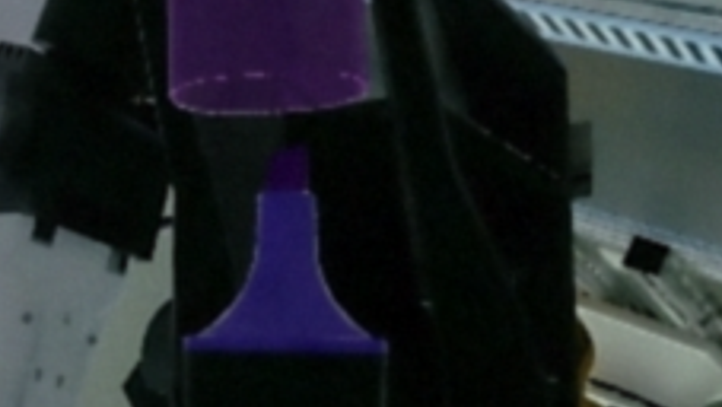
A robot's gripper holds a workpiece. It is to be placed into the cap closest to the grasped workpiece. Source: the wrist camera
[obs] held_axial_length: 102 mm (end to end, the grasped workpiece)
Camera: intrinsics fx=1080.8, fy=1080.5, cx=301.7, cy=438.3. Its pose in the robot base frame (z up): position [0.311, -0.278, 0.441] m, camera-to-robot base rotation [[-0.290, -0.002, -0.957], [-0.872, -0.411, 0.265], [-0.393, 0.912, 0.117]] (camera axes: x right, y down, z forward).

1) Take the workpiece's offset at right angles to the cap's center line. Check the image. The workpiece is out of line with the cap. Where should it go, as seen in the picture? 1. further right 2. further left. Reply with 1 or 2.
2

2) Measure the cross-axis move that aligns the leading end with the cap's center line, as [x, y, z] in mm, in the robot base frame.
[0.3, 2.1, 1.1]

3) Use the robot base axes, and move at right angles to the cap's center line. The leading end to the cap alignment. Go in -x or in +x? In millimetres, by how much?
0.3 mm +x

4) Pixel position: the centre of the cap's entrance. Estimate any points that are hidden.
[269, 93]

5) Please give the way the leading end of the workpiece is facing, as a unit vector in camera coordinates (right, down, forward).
[0.02, -1.00, -0.07]

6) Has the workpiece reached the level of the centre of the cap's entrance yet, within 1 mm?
no

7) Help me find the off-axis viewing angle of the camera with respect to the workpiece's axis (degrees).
79

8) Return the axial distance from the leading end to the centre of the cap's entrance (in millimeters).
7.1

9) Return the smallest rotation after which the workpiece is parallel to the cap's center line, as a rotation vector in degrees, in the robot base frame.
[4, 3, 2]

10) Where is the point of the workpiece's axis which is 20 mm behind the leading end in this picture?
[286, 294]

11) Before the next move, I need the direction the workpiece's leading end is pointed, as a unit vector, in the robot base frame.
[0.07, 0.37, -0.92]

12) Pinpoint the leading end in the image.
[289, 144]

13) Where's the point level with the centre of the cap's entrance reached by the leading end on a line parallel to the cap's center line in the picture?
[287, 92]

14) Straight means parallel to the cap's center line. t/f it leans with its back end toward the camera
false

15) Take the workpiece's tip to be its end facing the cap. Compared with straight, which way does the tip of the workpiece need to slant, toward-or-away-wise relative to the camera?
Away from the camera
